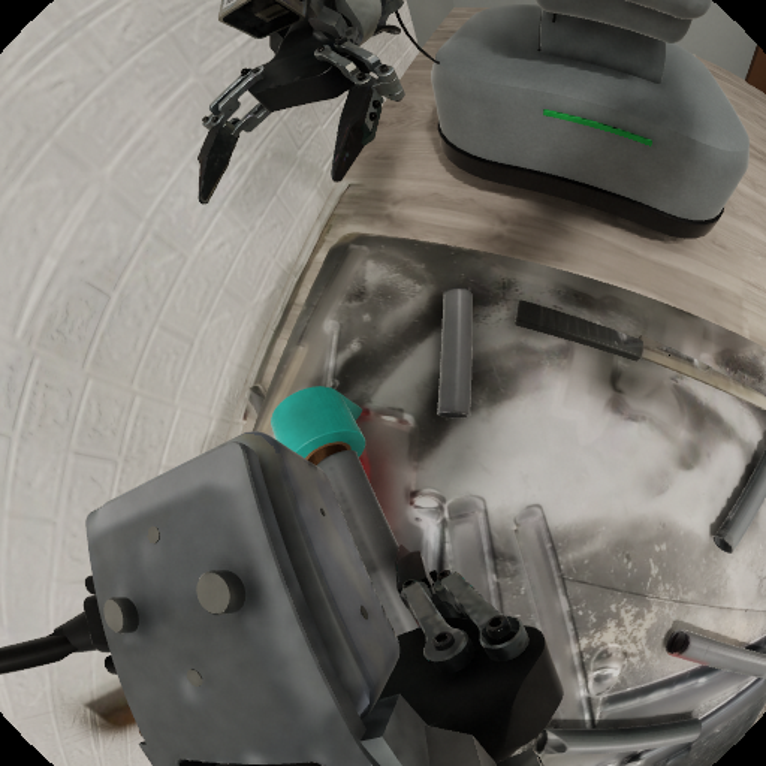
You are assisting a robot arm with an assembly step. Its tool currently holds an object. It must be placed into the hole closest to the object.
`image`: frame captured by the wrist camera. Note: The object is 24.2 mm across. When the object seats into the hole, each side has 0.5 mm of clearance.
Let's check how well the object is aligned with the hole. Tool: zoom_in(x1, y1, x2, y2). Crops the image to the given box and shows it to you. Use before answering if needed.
zoom_in(180, 350, 420, 590)
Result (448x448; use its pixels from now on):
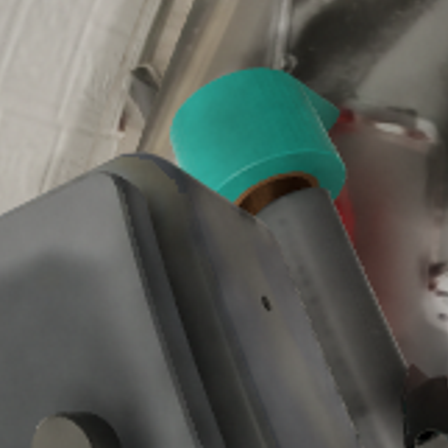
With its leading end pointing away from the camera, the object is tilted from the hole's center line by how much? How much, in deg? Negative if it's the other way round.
-8.7
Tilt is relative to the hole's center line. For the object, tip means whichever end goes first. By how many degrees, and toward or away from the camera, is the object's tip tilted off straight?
8.7 degrees, toward the camera.
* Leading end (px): (292, 206)
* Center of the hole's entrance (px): (275, 202)
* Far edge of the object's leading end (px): (297, 218)
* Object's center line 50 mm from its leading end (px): (357, 359)
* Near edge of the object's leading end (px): (286, 194)
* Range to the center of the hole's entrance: 20.1 cm
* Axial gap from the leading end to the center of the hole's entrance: 4 mm
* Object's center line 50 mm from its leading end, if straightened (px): (363, 351)
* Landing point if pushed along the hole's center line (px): (287, 196)
